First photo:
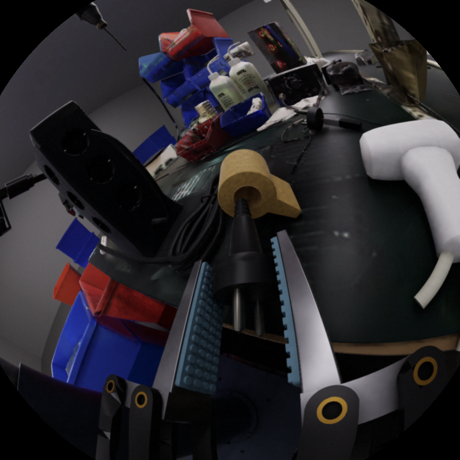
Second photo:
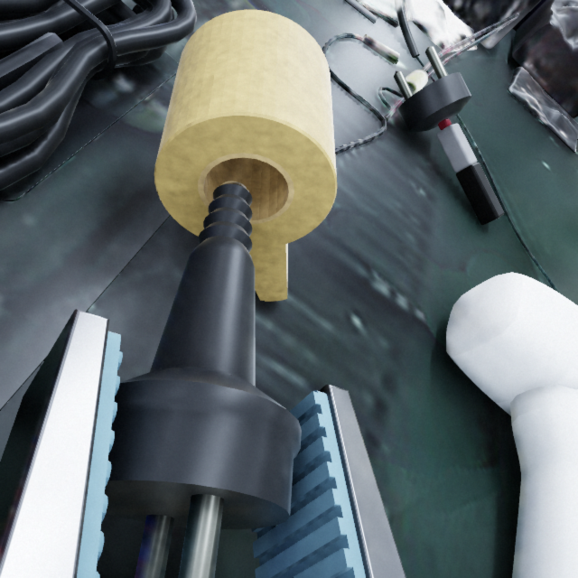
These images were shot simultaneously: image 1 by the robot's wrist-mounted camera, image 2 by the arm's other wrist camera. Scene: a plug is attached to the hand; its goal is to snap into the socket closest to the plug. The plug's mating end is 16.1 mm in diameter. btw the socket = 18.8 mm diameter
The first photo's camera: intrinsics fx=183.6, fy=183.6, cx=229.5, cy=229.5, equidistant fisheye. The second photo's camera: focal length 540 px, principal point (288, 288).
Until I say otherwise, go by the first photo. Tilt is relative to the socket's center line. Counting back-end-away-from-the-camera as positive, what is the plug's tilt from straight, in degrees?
4 degrees
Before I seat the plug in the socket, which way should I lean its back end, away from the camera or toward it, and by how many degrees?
Toward the camera, by 4 degrees.
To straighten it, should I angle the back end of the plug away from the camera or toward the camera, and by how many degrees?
Toward the camera, 4 degrees
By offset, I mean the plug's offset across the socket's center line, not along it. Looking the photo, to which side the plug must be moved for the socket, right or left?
Right
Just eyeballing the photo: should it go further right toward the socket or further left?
It should go further right.
